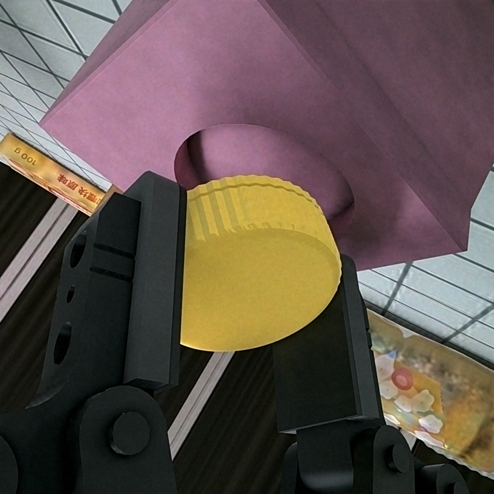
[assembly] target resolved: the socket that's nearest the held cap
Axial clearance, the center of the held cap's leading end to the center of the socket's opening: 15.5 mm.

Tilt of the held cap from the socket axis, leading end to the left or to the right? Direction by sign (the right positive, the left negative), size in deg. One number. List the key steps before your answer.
Leading end at (235, 249)
10 mm back along its center line: (245, 284)
If it were straight, that would be at (219, 289)
The difference has a component of 21.8 px to the right
At about 4.99 px/mm, that's 21.8 / 4.99 = 4.4 mm
Its rear end leans asin(4.4 / 10) = 26° that way, so its leading end points to the left
=> -26
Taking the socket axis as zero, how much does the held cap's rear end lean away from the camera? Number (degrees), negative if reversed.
-19
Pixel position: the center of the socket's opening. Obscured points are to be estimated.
(261, 195)
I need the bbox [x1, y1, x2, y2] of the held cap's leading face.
[140, 174, 324, 307]
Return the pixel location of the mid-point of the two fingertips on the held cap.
(235, 258)
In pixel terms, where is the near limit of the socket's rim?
(285, 133)
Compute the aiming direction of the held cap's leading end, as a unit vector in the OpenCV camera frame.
[-0.21, -0.71, 0.67]
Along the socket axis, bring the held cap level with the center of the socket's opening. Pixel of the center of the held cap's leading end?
(256, 194)
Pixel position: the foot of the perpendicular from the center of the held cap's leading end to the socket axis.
(240, 250)
